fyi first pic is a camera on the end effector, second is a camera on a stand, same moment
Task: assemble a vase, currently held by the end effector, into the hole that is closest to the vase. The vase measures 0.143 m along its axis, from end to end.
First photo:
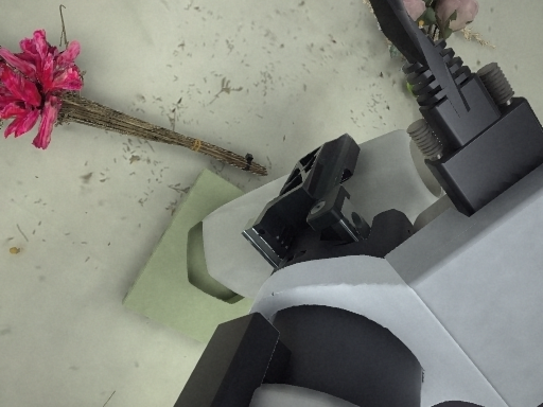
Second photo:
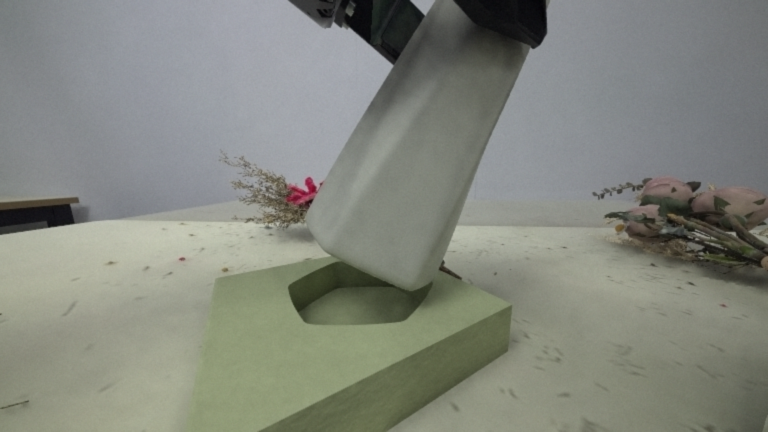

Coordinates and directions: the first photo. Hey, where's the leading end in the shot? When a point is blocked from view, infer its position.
(241, 248)

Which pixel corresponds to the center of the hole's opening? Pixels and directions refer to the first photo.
(231, 254)

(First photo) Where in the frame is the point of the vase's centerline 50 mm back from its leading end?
(289, 227)

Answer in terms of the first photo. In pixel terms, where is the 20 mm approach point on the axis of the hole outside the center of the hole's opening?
(239, 254)

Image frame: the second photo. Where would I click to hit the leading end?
(369, 250)

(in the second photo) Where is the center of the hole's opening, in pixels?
(361, 283)

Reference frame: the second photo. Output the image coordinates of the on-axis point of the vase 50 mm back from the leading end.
(412, 164)

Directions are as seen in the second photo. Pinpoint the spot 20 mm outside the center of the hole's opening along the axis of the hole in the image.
(360, 247)

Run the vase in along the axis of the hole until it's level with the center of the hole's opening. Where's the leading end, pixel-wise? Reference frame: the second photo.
(370, 281)

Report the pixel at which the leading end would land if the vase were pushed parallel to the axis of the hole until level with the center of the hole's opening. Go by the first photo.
(235, 248)

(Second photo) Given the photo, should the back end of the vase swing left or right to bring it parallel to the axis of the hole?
Left

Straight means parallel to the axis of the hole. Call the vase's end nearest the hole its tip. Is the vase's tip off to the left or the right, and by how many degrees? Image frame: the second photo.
The left, 26.9°

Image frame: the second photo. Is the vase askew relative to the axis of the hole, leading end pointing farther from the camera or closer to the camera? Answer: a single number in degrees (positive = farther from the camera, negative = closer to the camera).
-0.9

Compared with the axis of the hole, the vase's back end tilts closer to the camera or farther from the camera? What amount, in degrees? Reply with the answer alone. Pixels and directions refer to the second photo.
Farther, 0.9°

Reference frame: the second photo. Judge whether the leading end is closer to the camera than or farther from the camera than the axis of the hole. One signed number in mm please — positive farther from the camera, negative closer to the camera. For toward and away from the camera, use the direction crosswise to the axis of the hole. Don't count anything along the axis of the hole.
2.3

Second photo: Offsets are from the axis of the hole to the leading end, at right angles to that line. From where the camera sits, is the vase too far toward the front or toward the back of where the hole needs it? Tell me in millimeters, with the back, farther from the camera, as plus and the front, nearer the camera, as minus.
+2.3 mm
